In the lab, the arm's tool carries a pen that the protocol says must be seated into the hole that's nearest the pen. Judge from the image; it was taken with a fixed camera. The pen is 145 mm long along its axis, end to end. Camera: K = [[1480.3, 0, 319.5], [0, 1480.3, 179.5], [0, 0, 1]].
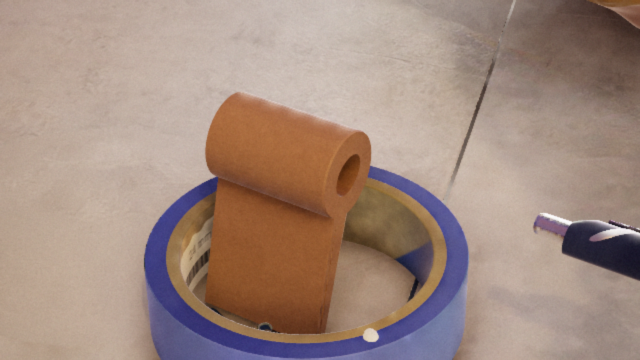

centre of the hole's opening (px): (348, 175)
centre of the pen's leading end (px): (536, 222)
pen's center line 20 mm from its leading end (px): (605, 246)
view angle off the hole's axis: 65 degrees
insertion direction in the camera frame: [-0.85, -0.30, 0.44]
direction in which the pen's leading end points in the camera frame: [-0.85, -0.31, 0.43]
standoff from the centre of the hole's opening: 55.7 mm
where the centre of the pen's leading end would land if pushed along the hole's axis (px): (357, 161)

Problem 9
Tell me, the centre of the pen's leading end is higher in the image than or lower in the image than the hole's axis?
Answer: higher

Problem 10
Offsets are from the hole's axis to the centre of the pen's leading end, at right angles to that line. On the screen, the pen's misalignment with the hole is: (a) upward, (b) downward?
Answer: (a) upward

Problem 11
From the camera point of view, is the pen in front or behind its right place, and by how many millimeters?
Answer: Behind, 2.6 mm

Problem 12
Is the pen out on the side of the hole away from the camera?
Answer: Yes
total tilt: 1 degree
